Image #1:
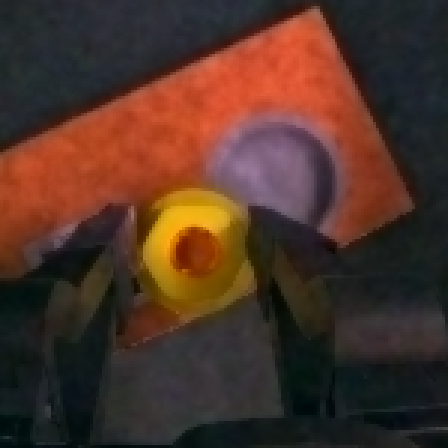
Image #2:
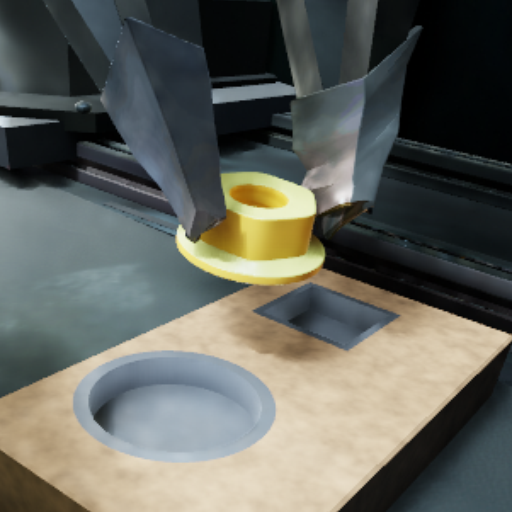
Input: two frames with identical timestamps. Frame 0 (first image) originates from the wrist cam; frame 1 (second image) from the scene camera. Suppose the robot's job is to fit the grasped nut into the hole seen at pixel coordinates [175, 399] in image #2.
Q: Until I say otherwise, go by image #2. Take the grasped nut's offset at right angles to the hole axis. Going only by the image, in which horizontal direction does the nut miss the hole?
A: Rightward

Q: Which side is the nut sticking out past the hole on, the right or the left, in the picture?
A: right

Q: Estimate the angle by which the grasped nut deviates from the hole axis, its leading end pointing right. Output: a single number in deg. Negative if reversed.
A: -3

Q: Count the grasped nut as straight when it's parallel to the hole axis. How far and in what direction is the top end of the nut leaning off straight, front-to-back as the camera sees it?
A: 5° toward the camera

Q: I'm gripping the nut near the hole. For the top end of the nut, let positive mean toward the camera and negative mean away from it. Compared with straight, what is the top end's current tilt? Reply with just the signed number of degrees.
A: 5

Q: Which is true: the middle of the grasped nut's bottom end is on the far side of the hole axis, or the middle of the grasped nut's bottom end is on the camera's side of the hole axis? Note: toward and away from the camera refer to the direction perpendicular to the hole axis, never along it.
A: Far side

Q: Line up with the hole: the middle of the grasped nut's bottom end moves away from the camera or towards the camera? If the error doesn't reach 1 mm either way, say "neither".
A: Towards
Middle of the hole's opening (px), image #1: (276, 184)
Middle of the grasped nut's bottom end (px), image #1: (194, 251)
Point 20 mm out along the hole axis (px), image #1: (284, 185)
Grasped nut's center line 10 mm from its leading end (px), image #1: (194, 252)
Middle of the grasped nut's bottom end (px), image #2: (250, 250)
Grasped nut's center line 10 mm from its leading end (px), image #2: (257, 207)
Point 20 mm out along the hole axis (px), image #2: (179, 316)
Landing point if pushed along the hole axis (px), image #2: (239, 345)
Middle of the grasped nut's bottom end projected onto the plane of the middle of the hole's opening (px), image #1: (194, 243)

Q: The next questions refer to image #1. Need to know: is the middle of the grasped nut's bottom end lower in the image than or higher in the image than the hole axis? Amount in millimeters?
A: 18 mm lower
